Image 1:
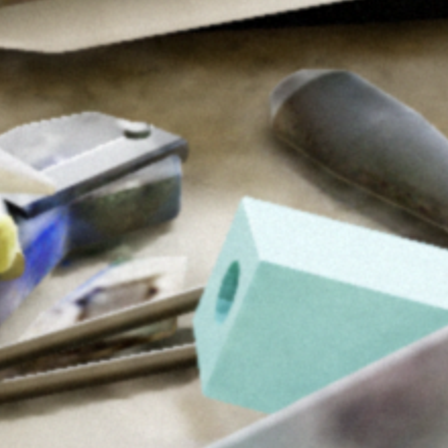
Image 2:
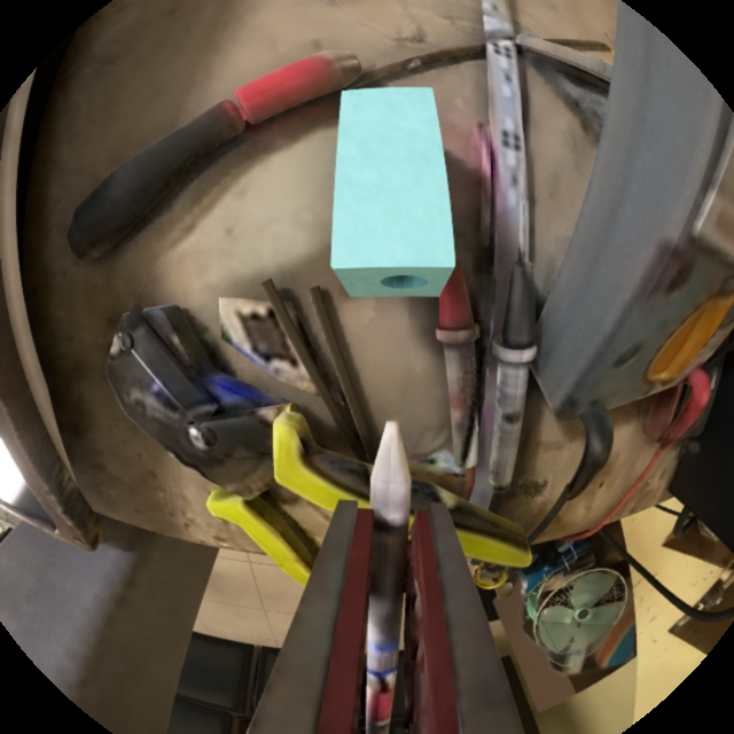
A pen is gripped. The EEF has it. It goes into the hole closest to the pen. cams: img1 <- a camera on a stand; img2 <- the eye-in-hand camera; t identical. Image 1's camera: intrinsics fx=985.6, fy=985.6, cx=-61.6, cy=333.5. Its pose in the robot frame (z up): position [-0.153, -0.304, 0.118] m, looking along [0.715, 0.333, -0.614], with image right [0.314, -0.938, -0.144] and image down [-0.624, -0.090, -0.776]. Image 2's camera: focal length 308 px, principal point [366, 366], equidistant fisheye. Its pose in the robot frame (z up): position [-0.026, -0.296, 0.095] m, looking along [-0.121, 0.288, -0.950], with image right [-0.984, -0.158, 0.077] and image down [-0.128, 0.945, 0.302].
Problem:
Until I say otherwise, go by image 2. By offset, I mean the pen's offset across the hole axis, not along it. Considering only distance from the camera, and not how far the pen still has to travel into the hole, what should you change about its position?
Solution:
Move it farther from the camera

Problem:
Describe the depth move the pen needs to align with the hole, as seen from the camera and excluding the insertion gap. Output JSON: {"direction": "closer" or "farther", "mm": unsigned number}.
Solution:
{"direction": "farther", "mm": 7.4}

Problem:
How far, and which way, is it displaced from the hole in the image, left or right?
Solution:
2.3 mm left

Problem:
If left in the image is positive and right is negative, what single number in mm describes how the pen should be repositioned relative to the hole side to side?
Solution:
-2.3 mm

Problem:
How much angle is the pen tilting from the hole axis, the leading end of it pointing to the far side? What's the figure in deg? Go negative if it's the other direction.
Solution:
1

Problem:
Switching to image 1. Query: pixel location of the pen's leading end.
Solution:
[56, 189]

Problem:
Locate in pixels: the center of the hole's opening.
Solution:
[227, 292]

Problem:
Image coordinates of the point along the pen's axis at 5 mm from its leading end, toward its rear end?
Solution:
[21, 179]

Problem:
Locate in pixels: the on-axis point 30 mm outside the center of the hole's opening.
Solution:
[18, 237]

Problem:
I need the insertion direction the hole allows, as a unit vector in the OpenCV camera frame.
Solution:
[0.96, 0.26, -0.03]

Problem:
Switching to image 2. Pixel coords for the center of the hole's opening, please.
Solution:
[404, 282]

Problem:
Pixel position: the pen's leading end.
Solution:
[392, 420]

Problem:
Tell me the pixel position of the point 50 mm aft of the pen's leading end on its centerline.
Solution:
[383, 632]

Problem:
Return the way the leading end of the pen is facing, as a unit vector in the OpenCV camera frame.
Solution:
[0.01, -1.00, 0.05]

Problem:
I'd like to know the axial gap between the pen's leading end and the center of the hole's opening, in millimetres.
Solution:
26.7 mm

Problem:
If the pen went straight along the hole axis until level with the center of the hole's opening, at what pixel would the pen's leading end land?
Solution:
[392, 270]

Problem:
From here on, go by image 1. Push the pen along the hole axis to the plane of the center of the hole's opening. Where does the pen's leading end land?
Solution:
[244, 239]
